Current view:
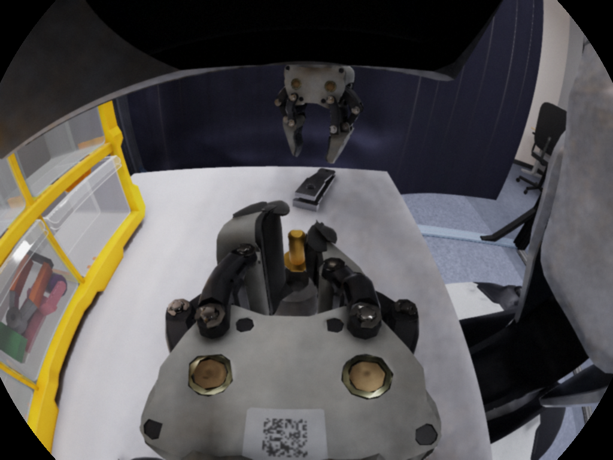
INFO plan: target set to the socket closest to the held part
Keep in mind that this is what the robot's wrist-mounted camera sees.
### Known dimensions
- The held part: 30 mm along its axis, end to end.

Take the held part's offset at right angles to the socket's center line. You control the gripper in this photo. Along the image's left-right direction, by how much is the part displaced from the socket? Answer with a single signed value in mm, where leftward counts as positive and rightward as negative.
-2.6 mm
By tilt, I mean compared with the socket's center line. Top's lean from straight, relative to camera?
10° toward the camera.
